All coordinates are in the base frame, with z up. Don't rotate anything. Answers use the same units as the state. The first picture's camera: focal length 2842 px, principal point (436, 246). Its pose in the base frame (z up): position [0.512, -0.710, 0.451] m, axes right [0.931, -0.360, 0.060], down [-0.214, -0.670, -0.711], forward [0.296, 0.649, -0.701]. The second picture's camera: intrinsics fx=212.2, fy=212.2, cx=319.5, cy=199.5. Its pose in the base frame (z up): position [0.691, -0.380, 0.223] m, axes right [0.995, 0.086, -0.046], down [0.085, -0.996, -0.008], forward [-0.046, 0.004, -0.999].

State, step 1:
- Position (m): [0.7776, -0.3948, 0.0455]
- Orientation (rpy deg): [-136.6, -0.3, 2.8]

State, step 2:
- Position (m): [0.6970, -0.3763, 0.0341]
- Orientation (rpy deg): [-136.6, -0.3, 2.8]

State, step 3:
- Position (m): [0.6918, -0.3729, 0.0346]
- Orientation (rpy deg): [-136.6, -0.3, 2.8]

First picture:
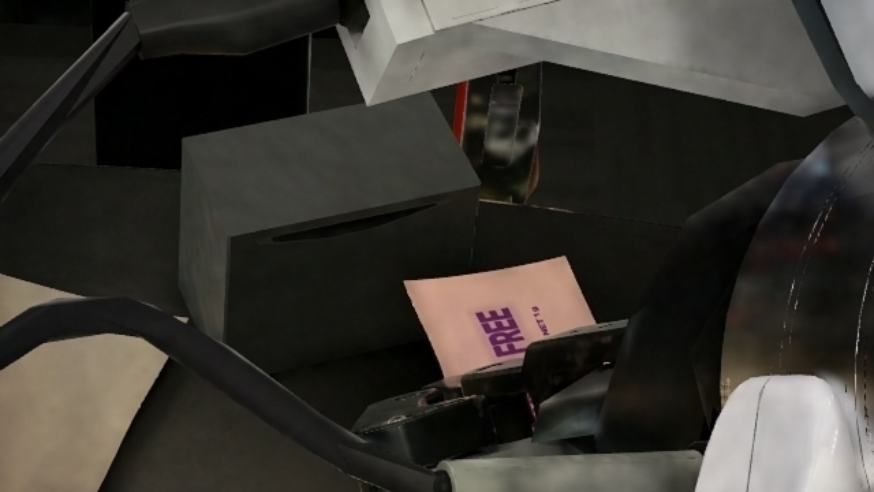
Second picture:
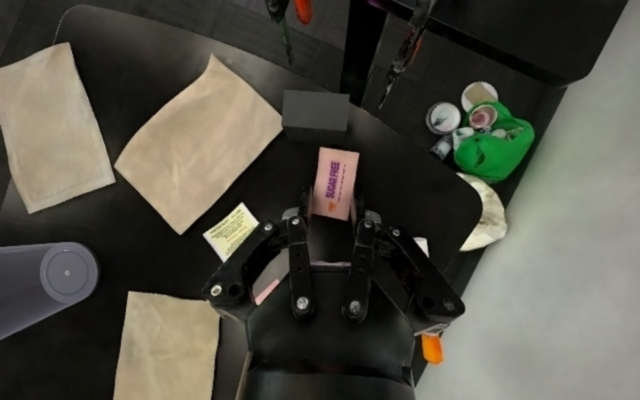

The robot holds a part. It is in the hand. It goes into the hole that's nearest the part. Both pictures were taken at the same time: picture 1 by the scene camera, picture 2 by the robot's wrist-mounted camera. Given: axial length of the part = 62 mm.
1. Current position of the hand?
[0.6918, -0.3729, 0.0346]
